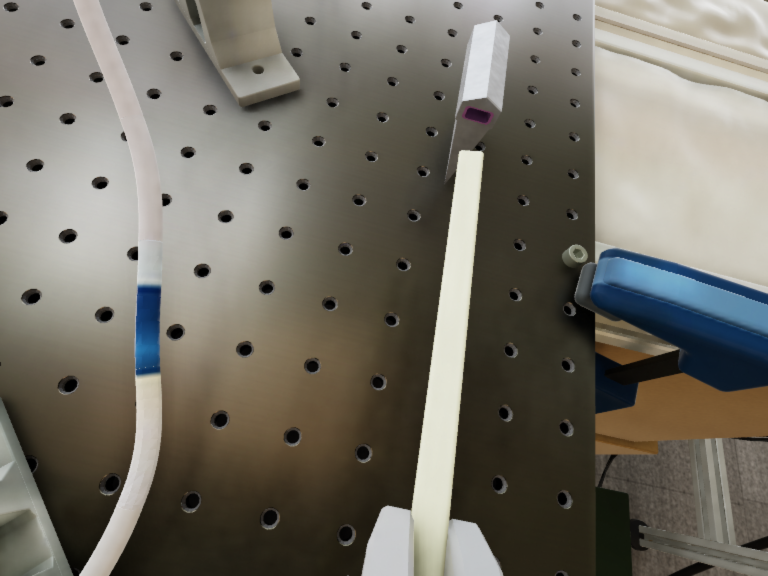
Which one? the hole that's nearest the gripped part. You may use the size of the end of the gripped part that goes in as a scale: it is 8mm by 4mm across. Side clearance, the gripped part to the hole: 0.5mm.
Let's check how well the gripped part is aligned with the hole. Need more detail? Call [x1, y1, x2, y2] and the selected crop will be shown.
[350, 20, 590, 260]
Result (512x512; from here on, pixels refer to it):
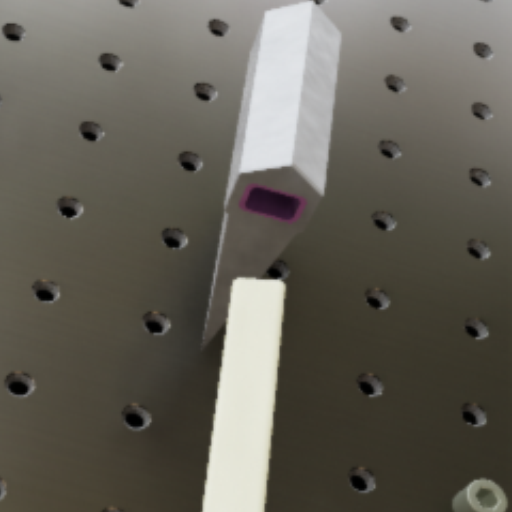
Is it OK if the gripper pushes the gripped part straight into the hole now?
Not yet. Tilt the gripped part's tail end 3.8 degrees away from the viewer, pivoting on its leading end. Twist it 15.3 degrees clockwise, as seen from its tail end. Move the gripped part 9 mm away from the viewer. Then guide it straight in.
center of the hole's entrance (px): (272, 203)
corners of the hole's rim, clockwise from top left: (252, 185), (302, 199), (291, 221), (243, 207)
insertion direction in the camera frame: [0.19, -0.90, 0.40]
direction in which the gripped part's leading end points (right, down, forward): [0.18, -0.87, 0.46]
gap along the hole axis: 27 mm
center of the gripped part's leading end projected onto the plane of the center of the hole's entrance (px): (275, 163)
